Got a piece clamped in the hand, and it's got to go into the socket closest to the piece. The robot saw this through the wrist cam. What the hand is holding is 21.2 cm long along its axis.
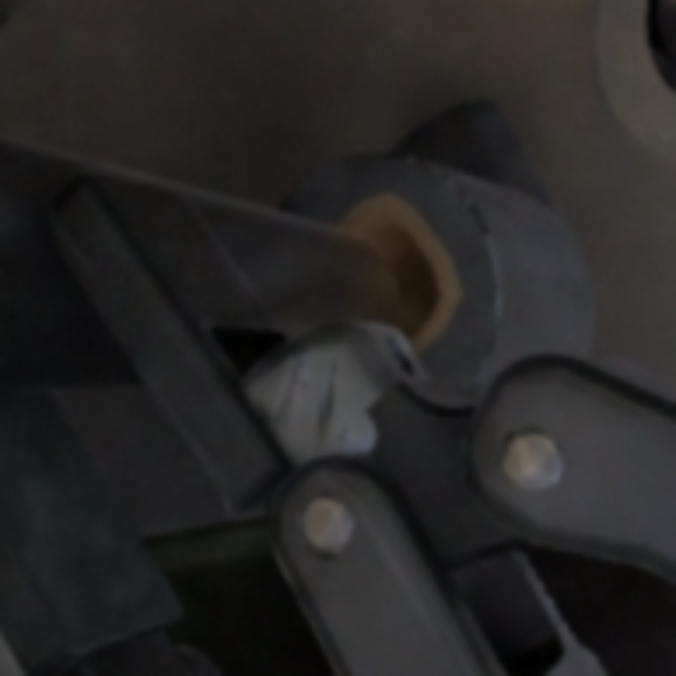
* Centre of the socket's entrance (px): [362, 300]
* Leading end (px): [330, 307]
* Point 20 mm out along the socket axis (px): [299, 294]
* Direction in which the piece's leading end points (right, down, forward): [0.41, 0.06, 0.91]
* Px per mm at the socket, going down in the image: 5.6
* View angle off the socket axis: 32°
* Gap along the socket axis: 3.8 mm
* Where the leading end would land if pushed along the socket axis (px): [342, 308]
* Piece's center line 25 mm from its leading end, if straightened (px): [245, 299]
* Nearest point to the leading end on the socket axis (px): [351, 299]
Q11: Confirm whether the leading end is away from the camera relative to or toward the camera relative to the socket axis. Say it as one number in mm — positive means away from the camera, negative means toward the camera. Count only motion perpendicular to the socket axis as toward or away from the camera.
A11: 4.3
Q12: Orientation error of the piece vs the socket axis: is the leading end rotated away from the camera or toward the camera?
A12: Away
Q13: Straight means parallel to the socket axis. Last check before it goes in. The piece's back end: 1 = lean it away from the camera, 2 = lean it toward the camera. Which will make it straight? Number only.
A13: 1
